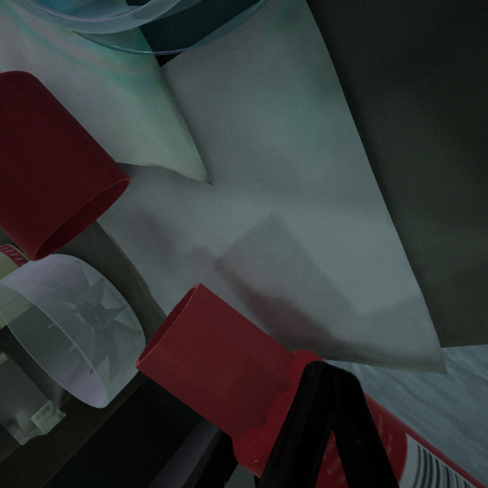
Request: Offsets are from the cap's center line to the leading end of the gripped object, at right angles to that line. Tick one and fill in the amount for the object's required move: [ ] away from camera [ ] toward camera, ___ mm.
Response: Away from camera, 5.9 mm

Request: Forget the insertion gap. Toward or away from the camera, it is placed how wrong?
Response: Too much toward the camera

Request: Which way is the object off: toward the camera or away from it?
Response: Toward the camera, 5.9 mm.

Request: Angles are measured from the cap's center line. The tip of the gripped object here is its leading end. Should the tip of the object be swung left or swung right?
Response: It should be swung right.

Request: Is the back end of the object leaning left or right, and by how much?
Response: Right, 9°

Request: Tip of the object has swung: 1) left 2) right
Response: 1

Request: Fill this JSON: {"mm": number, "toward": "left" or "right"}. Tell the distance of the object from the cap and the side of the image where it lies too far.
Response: {"mm": 2.9, "toward": "left"}
